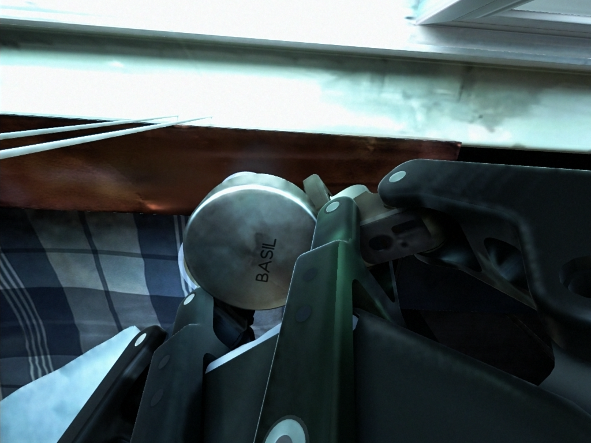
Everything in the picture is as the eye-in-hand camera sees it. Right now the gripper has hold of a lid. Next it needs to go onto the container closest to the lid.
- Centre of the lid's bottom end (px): [259, 235]
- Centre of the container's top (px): [224, 264]
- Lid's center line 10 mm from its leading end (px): [256, 249]
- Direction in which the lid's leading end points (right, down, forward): [-0.03, -0.40, 0.92]
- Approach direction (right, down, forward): [-0.03, -0.40, 0.92]
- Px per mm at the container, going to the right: 2.4
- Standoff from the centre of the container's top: 15.7 mm
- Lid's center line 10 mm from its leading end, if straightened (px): [256, 249]
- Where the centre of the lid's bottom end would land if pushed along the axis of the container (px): [262, 217]
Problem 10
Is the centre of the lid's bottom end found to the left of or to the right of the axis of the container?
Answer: Right
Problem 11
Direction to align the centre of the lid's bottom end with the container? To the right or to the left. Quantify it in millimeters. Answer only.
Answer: 9.7 mm left
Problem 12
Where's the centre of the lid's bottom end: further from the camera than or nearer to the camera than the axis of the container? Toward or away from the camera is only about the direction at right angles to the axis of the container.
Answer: Nearer
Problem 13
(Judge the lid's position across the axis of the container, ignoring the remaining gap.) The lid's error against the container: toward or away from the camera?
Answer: Toward
